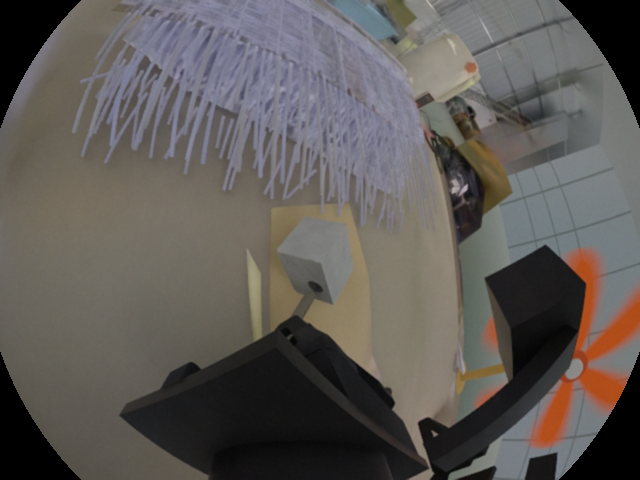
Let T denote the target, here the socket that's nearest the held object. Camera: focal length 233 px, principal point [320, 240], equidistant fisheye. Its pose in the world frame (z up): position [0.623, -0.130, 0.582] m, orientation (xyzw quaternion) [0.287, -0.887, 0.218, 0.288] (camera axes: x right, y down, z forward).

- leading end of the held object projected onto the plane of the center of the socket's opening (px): [313, 290]
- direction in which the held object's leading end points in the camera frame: [0.43, -0.61, 0.66]
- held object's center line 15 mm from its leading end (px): [301, 309]
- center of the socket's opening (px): [315, 286]
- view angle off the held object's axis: 61°
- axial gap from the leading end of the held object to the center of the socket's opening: 3 mm
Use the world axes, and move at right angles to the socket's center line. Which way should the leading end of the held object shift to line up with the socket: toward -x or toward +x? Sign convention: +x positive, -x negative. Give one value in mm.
3
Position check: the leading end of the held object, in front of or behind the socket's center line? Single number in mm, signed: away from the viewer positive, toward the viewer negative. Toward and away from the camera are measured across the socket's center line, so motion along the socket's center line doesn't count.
7
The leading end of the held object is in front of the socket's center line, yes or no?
no
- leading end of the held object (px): [311, 293]
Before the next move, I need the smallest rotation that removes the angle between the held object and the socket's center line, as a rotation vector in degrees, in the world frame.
[-5, 1, 2]
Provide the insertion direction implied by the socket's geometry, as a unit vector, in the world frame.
[-0.13, -0.99, 0.00]
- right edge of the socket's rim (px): [321, 290]
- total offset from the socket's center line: 7 mm
